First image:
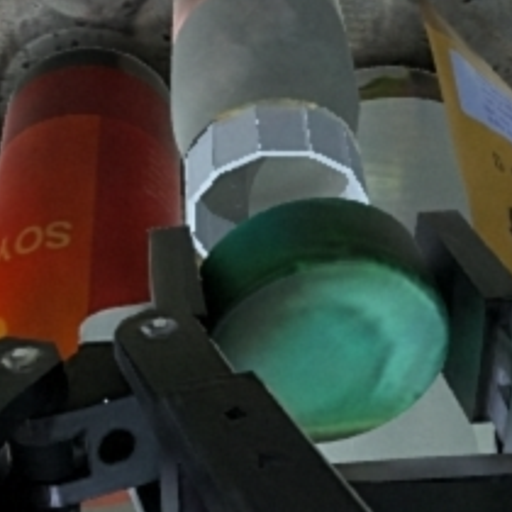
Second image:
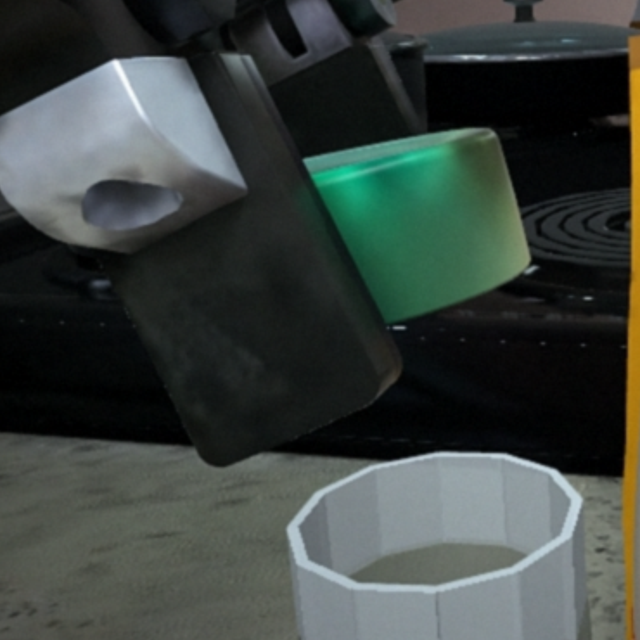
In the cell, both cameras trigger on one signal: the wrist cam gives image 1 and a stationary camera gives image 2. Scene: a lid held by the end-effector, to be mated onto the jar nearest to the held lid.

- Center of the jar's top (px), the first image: (276, 219)
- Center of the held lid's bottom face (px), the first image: (305, 296)
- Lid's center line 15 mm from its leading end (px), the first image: (321, 352)
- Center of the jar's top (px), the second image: (437, 513)
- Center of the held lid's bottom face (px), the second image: (364, 300)
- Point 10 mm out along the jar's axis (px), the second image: (431, 439)
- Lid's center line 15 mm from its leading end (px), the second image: (332, 182)
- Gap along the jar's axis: 27.2 mm
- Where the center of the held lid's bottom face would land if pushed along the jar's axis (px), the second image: (382, 503)
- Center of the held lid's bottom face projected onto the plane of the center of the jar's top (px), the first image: (291, 190)
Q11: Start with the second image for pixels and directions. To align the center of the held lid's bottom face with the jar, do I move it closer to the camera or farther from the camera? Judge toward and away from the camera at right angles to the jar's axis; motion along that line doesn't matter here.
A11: Closer
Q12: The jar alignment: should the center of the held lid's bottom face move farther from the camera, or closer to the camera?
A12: Closer
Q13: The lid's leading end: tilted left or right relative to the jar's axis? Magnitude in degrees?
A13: Right, 10 degrees
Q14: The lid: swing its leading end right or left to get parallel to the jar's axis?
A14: Left
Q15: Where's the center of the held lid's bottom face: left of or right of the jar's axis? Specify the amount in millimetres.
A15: Left, 6.8 mm
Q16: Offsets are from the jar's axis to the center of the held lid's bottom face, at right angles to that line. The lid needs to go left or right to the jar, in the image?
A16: Right
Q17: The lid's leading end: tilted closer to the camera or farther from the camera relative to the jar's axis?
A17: Closer
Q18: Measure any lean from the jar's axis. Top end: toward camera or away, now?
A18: away
